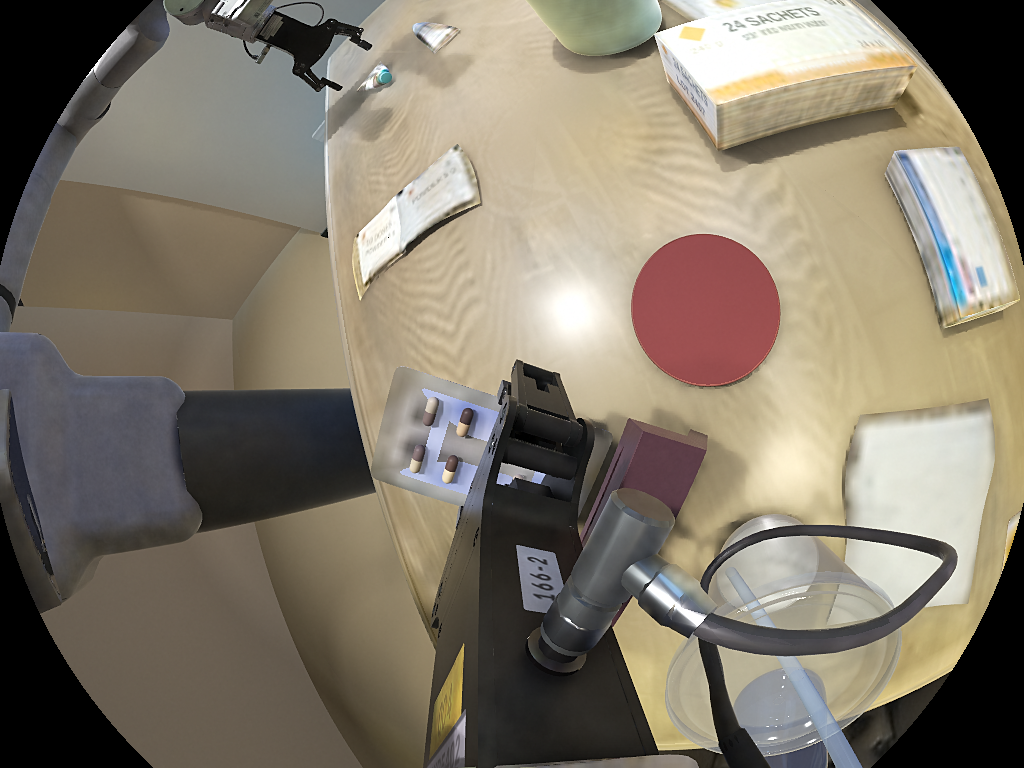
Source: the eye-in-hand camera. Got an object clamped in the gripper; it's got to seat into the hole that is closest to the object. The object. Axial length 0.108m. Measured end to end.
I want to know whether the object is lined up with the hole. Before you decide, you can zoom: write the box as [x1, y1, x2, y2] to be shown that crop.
[320, 270, 690, 640]
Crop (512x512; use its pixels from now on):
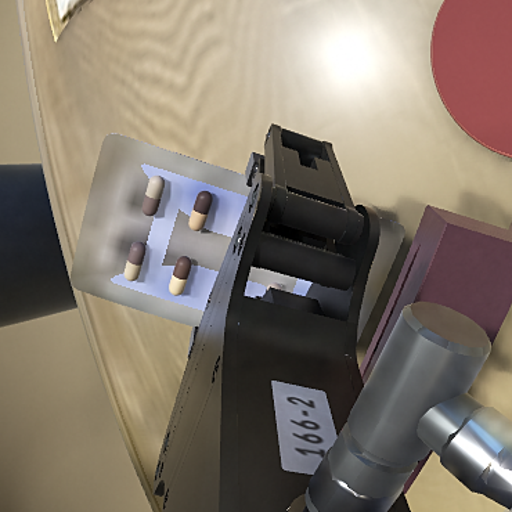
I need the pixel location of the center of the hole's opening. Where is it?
(387, 321)
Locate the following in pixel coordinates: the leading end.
(377, 298)
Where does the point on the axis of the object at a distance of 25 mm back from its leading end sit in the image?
(314, 282)
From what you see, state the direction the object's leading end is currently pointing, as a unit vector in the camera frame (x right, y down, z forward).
[0.94, 0.31, 0.12]
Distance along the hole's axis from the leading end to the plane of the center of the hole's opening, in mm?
3 mm
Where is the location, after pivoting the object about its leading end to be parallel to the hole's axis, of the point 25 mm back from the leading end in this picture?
(312, 281)
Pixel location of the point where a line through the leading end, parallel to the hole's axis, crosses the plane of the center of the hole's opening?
(384, 300)
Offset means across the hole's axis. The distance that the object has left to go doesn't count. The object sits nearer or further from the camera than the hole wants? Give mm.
Further, 10 mm.
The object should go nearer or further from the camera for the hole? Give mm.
Nearer, 10 mm.
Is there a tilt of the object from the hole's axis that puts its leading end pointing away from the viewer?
Yes
